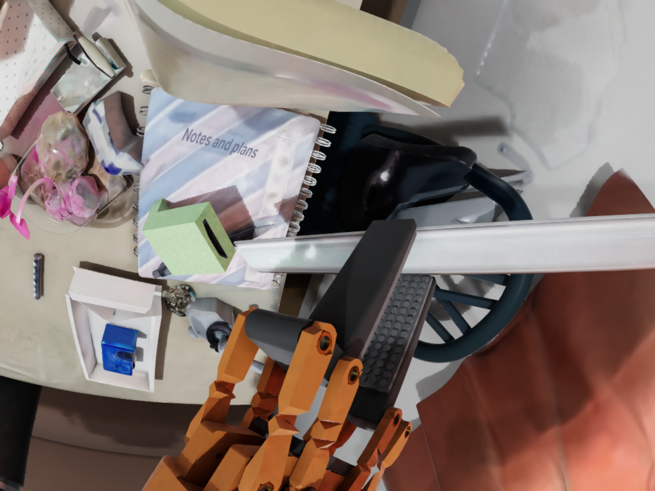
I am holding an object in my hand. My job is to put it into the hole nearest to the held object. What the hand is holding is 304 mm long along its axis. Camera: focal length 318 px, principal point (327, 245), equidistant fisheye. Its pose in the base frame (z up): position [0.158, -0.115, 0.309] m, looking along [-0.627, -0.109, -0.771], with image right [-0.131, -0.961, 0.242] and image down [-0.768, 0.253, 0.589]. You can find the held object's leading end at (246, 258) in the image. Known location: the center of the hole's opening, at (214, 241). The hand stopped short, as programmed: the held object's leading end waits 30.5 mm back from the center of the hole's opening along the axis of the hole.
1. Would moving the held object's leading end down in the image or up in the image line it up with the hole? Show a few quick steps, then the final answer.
Leading end at (246, 258), hole at (214, 241)
Gap along the axis ≈ 30.5 mm
Pushed straight in, it lands at (212, 261)
Its miss has a component of 19.2 px down in the image
Scale that way ≈ 1.33 px/mm
Offset = 19.2 / 1.33 = 14.4 mm
=> up
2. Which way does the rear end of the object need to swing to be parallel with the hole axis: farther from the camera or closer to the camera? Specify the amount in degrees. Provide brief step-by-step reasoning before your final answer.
If it were straight, the object would be seen about 59° from end-on
It's seen about 39° from end-on
Its rear end leans 59 - 39 = 20° closer to the camera, so its leading end points farther from the camera
=> farther, 20 degrees
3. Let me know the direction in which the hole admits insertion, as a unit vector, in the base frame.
[-0.11, 0.91, -0.40]
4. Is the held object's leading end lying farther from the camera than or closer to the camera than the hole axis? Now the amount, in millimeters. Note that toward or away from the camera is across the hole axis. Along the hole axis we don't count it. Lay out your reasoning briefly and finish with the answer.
Leading end at (246, 258), hole at (214, 241)
Gap along the axis ≈ 30.5 mm
Pushed straight in, it lands at (212, 261)
Its miss has a component of 4.5 px closer to the camera
Scale that way ≈ 0.78 px/mm
Offset = 4.5 / 0.78 = 5.8 mm
=> closer, 5.8 mm
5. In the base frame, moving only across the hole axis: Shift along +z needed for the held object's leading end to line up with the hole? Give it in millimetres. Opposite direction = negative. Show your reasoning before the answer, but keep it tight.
Move down in the image ≈ -14.5 mm, along [-0.79, 0.16, 0.60]
Move farther from the camera ≈ 5.8 mm, along [-0.61, -0.38, -0.70]
z: -14.5 × 0.6 + 5.8 × -0.7 = -12.8 mm
=> -12.8
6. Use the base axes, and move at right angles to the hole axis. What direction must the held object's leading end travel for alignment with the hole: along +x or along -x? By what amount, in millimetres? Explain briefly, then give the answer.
Move down in the image ≈ -14.5 mm, along [-0.79, 0.16, 0.60]
Move farther from the camera ≈ 5.8 mm, along [-0.61, -0.38, -0.70]
x: -14.5 × -0.79 + 5.8 × -0.61 = 7.9 mm
=> +x, 7.9 mm
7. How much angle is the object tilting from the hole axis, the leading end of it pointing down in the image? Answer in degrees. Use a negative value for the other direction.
-1
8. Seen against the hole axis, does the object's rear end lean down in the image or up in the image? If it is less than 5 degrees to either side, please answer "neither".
neither
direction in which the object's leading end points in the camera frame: [-0.80, 0.04, 0.59]
